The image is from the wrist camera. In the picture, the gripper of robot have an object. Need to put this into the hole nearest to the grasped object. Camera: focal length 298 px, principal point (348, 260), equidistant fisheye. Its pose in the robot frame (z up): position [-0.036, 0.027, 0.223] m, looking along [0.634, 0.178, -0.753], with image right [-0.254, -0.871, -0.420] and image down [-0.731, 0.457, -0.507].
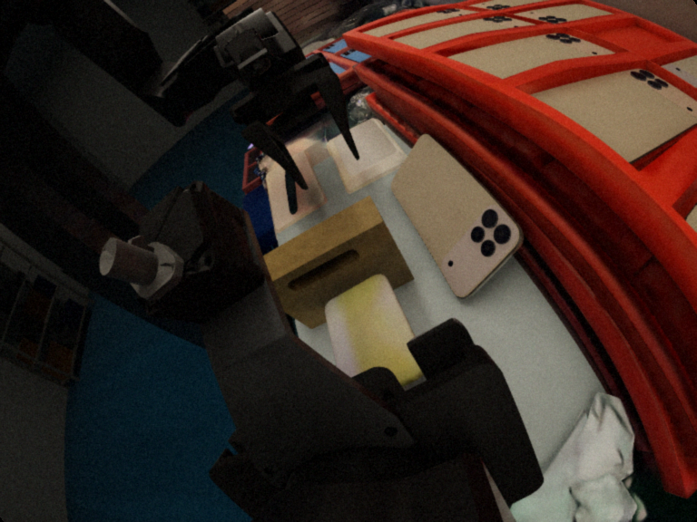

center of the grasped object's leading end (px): (353, 289)
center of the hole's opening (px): (322, 271)
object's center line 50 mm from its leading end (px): (370, 339)
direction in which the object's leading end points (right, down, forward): [-0.21, -0.58, 0.79]
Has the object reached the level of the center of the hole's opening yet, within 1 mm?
no
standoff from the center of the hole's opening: 1.2 cm
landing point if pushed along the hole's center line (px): (349, 277)
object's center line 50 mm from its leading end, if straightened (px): (373, 346)
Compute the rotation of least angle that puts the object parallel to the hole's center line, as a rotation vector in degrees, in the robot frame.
[0, -12, -3]
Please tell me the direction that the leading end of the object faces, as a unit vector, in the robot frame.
[0.98, 0.05, -0.21]
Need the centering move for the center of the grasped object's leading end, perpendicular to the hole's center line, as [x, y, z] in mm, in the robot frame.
[0.0, 12.5, 22.3]
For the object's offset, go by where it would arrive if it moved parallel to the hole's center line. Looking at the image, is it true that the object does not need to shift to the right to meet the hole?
Yes
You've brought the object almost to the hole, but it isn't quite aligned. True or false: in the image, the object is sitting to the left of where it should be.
False
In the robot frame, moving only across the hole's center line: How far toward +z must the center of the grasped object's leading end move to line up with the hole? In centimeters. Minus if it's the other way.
2.2
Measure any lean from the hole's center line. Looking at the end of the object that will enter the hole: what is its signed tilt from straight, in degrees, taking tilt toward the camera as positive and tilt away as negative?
-12°
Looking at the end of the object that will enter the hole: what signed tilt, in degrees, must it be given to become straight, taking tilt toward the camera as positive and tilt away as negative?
12°
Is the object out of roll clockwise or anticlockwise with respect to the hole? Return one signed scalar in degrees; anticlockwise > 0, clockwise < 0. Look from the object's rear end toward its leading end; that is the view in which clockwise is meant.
1
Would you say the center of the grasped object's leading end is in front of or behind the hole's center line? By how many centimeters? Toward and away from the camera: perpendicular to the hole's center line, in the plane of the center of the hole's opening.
behind, 1.8 cm
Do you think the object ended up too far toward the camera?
No
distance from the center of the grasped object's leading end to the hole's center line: 2.6 cm
